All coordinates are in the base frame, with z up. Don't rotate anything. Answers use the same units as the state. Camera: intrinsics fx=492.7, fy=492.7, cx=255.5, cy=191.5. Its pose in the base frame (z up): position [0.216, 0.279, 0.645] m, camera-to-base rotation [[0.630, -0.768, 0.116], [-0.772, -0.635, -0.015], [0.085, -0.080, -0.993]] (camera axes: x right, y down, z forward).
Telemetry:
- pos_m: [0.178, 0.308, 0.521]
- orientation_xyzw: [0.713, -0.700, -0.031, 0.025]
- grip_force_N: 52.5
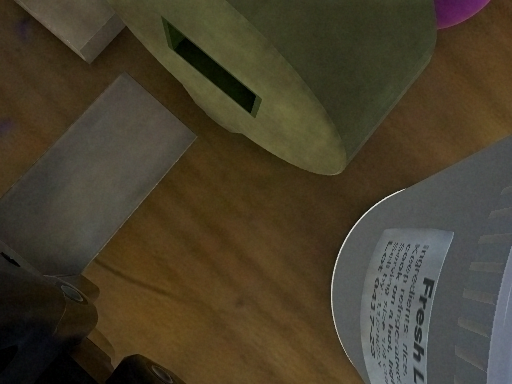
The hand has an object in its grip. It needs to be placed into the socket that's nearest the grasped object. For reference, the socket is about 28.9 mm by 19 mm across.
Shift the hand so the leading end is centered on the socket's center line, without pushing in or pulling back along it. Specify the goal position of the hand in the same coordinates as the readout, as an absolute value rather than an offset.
[0.178, 0.304, 0.521]
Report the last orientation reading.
[0.713, -0.700, -0.031, 0.025]
